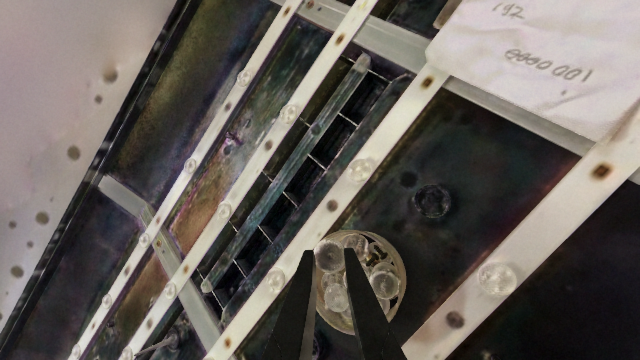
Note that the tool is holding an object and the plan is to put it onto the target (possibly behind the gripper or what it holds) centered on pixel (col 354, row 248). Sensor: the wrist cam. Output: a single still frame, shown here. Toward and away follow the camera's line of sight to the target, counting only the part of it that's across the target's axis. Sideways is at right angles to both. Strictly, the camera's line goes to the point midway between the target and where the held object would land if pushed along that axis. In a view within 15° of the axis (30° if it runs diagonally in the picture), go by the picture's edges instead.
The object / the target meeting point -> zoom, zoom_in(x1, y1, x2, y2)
zoom_in(290, 200, 390, 300)
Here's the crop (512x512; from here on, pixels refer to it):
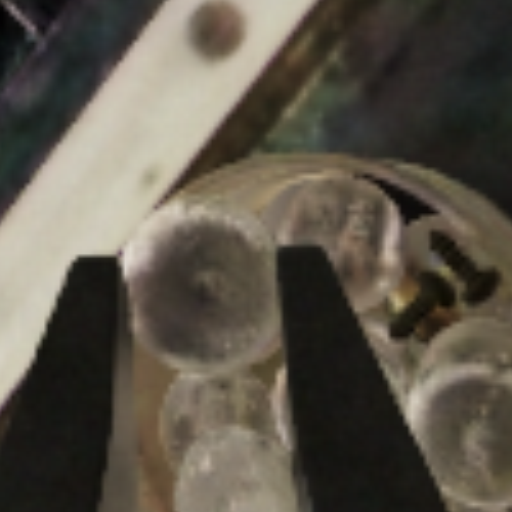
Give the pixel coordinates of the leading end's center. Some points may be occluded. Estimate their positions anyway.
[204, 282]
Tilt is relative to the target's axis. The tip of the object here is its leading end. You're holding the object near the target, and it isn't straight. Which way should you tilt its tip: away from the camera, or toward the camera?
toward
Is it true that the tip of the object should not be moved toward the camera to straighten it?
No
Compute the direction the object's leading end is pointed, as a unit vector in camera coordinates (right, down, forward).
[0.05, 0.17, 0.98]
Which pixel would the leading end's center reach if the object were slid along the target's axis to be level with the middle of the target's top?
[332, 247]
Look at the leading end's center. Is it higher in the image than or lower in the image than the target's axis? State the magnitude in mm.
lower, 0.1 mm
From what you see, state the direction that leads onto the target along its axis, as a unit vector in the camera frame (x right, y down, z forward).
[0.46, 0.14, 0.88]
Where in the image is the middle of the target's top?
[331, 246]
